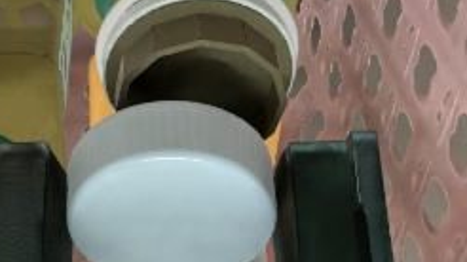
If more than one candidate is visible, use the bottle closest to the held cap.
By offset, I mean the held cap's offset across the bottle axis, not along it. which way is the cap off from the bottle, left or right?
left
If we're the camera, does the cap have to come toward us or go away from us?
toward us
